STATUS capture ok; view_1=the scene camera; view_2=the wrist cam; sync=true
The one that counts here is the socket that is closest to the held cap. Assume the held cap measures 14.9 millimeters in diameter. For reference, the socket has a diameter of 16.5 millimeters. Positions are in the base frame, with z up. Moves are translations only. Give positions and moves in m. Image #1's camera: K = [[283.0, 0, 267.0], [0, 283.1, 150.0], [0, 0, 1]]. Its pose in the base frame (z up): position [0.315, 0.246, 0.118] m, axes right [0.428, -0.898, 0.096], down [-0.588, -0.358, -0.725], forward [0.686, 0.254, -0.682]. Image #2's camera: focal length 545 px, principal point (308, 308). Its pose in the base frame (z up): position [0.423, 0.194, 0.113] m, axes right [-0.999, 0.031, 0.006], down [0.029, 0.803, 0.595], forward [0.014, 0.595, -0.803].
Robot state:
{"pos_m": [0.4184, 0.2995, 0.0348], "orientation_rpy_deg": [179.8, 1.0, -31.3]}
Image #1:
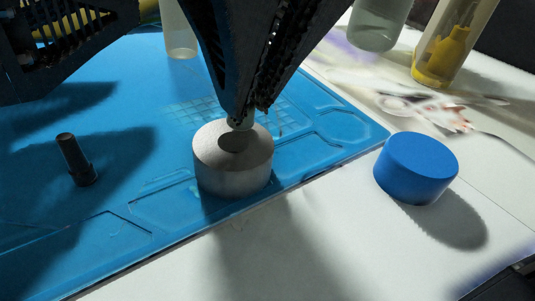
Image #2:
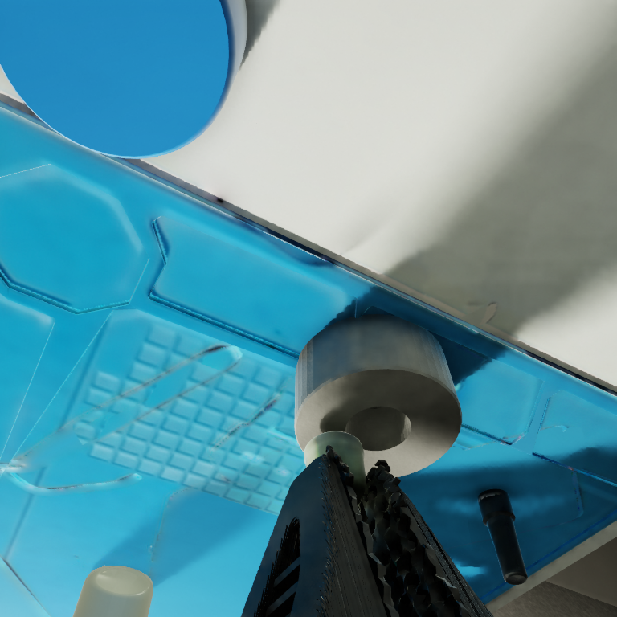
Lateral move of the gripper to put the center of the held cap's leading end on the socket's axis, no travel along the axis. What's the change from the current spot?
[-0.0113, -0.0028, 0.0000]
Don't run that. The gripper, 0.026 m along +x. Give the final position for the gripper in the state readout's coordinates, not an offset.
[0.4444, 0.2995, 0.0348]
